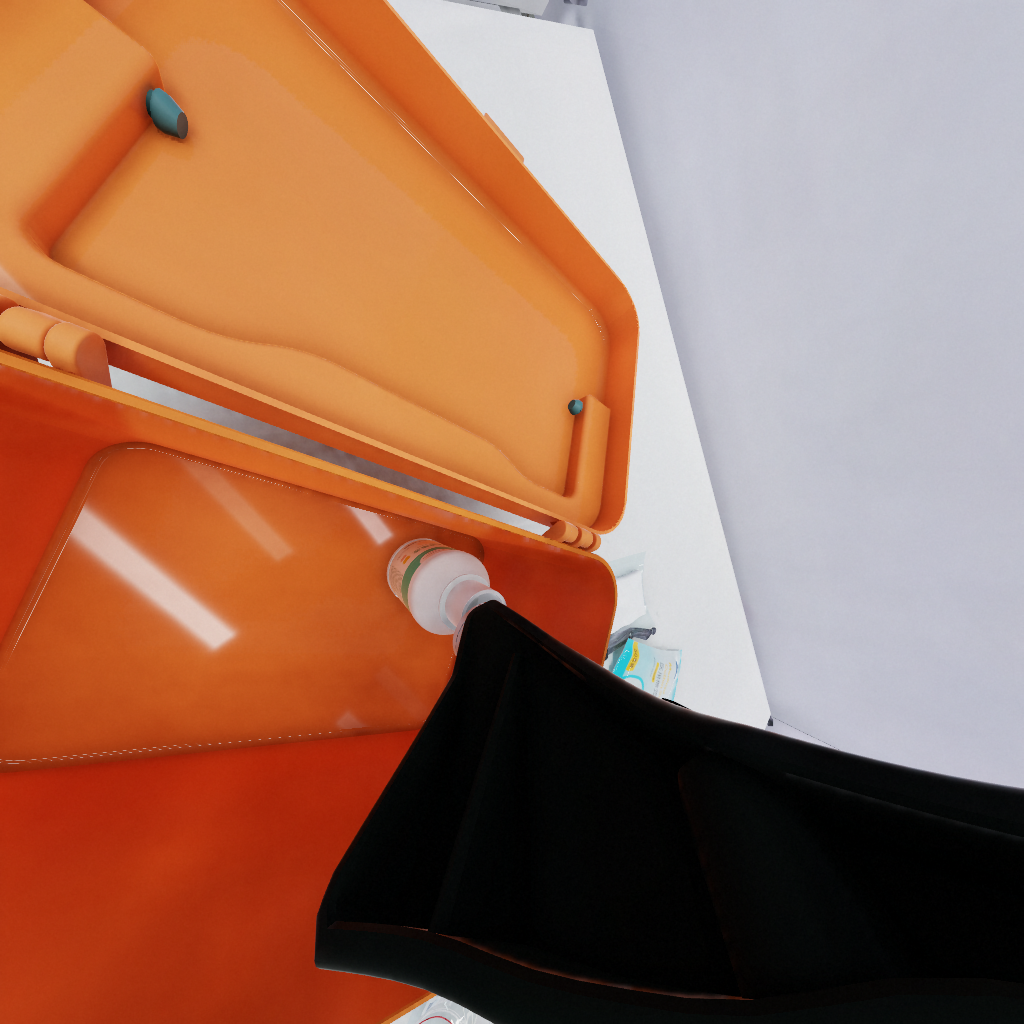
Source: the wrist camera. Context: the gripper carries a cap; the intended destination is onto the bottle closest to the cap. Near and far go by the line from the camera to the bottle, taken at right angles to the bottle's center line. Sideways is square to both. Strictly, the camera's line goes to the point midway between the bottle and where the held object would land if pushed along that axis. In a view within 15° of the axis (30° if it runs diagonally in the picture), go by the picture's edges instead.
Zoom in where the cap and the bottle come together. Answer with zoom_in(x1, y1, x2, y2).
zoom_in(420, 530, 550, 660)
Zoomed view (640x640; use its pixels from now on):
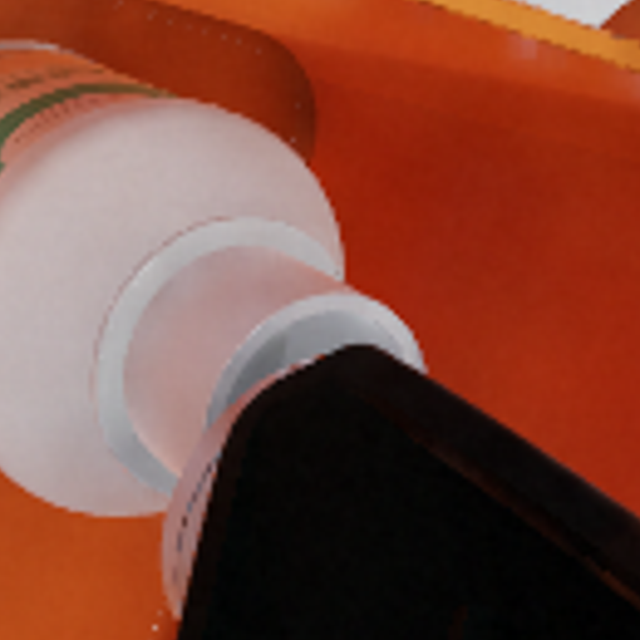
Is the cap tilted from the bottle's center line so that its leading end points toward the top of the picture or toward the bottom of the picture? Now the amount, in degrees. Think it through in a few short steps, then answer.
Leading end at (317, 511)
10 mm back along its center line: (371, 569)
If it were straight, that would be at (377, 559)
The difference has a component of 10.8 px toward the bottom of the picture
At about 13.43 px/mm, that's 10.8 / 13.43 = 0.8 mm
Its rear end leans asin(0.8 / 10) = 5° that way, so its leading end points toward the top of the picture
Answer: up, 5°
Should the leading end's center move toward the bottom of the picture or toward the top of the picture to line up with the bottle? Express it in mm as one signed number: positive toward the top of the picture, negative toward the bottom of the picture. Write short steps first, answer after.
Leading end at (317, 511), bottle at (320, 420)
Gap along the axis ≈ 5.3 mm
Pushed straight on, it lands at (289, 487)
Its miss has a component of 72.5 px toward the bottom of the picture
Scale that way ≈ 11.92 px/mm
Offset = 72.5 / 11.92 = 6.1 mm
Answer: 6.1
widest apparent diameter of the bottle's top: 270 px
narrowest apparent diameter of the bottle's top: 208 px
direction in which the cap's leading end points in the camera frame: [-0.51, -0.12, 0.85]
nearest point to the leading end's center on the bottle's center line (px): (349, 441)
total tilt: 5°
